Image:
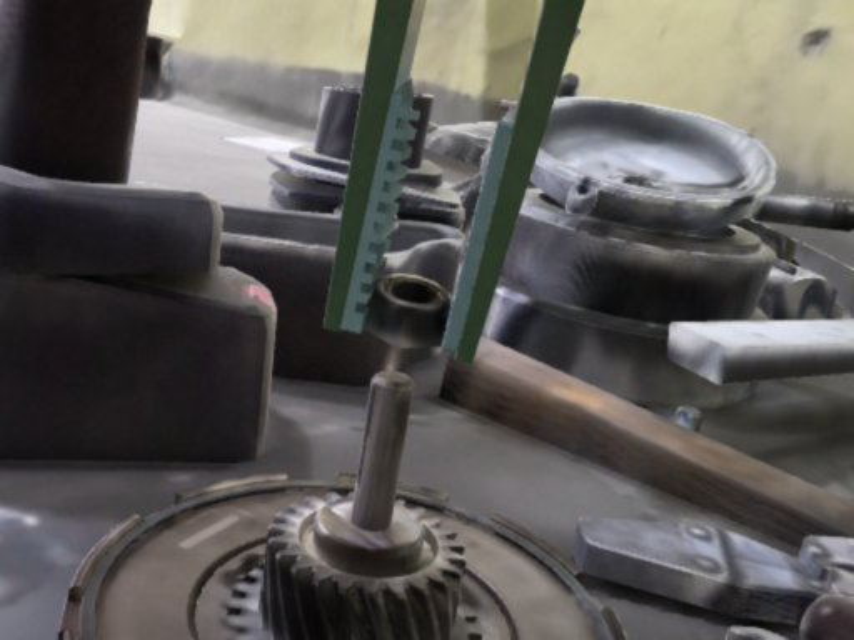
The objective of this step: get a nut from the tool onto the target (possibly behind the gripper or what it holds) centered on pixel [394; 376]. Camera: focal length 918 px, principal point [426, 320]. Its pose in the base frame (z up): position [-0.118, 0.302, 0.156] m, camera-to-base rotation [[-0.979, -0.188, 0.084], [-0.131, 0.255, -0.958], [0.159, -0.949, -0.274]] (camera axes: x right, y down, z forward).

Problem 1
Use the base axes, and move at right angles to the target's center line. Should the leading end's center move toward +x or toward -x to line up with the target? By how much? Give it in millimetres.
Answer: +x, 0.5 mm

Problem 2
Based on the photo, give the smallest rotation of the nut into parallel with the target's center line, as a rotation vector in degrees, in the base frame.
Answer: [11, 4, 0]

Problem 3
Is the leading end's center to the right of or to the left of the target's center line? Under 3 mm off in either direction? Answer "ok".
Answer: ok

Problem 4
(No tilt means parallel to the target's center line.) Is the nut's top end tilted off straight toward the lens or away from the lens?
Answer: Toward the lens, 11 degrees.

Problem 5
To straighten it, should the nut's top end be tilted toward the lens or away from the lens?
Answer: Away from the lens, 11 degrees.

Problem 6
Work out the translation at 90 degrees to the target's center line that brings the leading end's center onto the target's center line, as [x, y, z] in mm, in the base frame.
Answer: [0.5, 0.5, 0.0]

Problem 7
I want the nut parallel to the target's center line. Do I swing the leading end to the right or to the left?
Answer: right

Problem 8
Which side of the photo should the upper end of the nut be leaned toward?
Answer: The left.

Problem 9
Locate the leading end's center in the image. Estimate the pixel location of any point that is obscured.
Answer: [404, 326]

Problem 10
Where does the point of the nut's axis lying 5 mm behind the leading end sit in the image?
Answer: [409, 305]

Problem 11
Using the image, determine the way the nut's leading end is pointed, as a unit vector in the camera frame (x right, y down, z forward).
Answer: [-0.20, 0.87, 0.46]

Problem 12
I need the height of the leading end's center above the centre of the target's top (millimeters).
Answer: 11.2 mm

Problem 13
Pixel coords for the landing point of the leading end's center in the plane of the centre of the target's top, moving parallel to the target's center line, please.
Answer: [396, 376]
